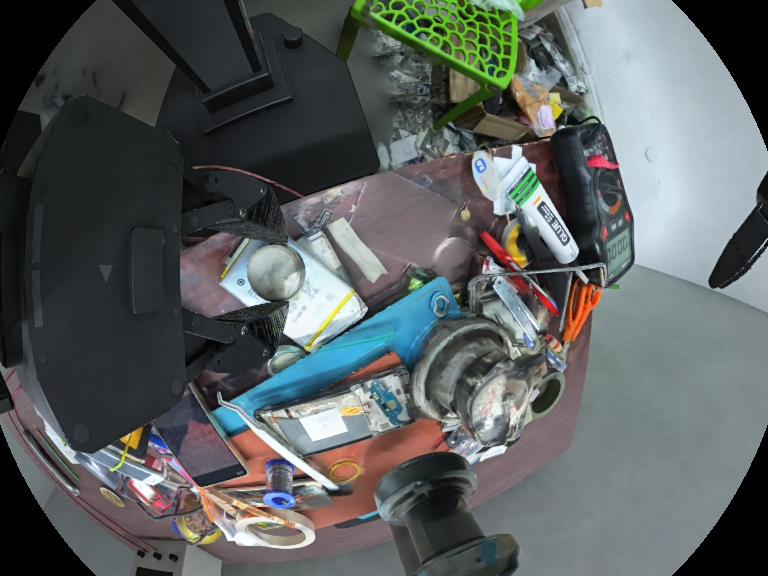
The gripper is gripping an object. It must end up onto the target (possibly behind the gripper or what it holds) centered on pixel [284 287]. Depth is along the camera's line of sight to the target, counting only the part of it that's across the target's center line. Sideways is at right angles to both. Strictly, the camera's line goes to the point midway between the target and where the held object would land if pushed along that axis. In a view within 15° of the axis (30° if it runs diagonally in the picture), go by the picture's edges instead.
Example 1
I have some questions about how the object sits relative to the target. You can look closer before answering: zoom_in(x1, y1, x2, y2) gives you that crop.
zoom_in(170, 110, 460, 400)
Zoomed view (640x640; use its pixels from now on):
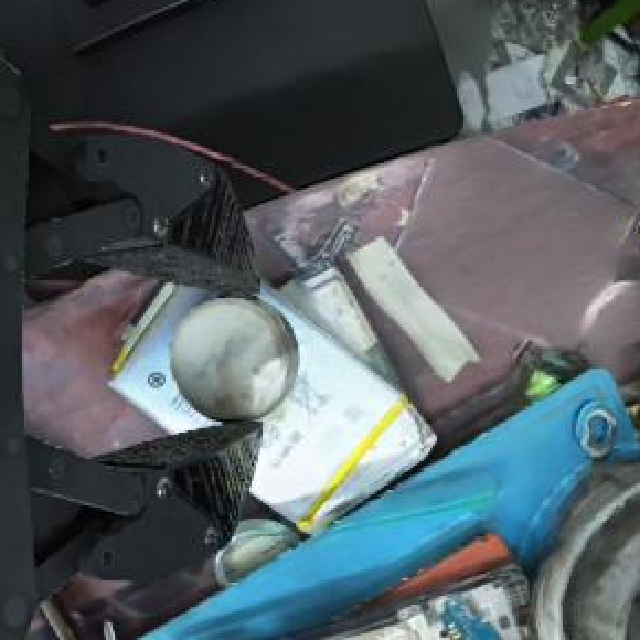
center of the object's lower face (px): (237,358)
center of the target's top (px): (253,391)
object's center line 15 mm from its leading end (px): (231,358)
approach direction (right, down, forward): [-0.23, -0.28, 0.93]
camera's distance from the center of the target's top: 22.9 cm
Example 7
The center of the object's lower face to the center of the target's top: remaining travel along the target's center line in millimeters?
Hard to tell at this size: about 5 to 29 mm. A closer look would help.
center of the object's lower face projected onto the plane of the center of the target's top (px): (242,349)
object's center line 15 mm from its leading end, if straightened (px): (231,369)
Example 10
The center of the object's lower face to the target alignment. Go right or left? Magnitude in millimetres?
9.8 mm right
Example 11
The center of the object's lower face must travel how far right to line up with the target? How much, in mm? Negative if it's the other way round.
9.8
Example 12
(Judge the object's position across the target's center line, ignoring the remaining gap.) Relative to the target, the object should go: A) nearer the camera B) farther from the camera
B
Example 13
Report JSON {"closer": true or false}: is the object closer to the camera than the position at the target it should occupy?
{"closer": true}
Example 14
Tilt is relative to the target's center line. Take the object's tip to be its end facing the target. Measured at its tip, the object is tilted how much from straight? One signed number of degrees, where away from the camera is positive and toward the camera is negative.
+12°
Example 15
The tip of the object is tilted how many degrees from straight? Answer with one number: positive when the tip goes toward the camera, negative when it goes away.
-12°
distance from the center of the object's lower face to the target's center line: 16.0 mm
